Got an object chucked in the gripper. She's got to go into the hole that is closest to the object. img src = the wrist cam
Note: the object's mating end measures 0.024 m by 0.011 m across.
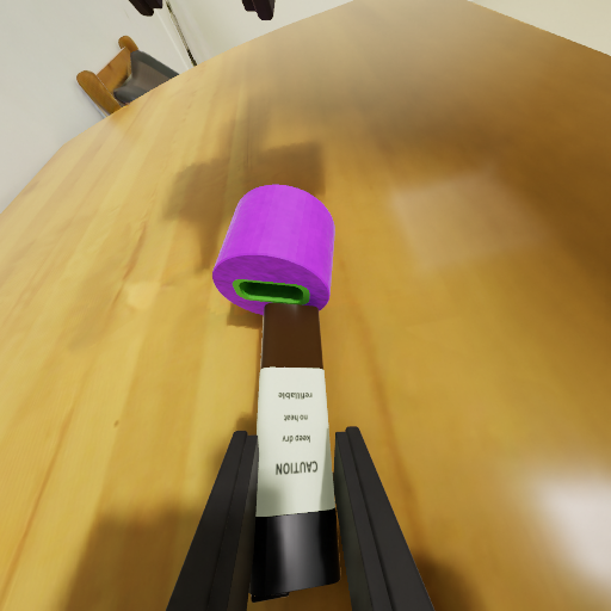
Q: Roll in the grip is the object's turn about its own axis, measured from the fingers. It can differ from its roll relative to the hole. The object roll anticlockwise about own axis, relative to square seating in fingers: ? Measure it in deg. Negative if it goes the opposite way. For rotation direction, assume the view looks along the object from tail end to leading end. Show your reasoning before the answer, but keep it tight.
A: Across its leading end, its midline runs from [263, 308] to [317, 312]
Square in the fingers, that would run from [263, 311] to [318, 310]
So it's rolled about 11° clockwise
=> -11
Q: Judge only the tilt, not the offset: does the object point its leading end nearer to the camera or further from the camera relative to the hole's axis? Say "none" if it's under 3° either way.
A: further
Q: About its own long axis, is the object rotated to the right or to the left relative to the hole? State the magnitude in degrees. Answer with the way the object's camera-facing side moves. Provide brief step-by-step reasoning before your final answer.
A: Across its leading end, its midline runs from [263, 308] to [317, 312]
Matched to the hole, that would run from [264, 311] to [318, 309]
So it's rolled about 13° to the right
=> right, 13°
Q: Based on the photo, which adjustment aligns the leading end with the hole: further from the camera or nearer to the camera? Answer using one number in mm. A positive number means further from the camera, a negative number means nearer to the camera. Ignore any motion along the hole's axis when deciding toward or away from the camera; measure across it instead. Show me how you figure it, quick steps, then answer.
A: Leading end at [291, 310], hole at [271, 293]
Gap along the axis ≈ 3.7 mm
Pushed straight in, it lands at [292, 303]
Its miss has a component of 6.3 px further from the camera
Scale that way ≈ 1.12 px/mm
Offset = 6.3 / 1.12 = 5.6 mm
=> -5.6
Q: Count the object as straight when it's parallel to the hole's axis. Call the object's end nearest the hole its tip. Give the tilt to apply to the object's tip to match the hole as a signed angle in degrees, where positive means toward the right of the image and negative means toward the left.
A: +8°
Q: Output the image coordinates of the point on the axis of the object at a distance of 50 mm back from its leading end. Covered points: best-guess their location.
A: [293, 441]
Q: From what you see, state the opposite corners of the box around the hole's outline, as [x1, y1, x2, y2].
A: [239, 281, 303, 303]
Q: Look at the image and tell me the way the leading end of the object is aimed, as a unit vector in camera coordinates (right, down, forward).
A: [-0.04, -0.86, 0.51]
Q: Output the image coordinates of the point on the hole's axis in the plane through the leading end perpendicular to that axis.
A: [270, 300]
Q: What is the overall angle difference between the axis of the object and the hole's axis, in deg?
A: 9°
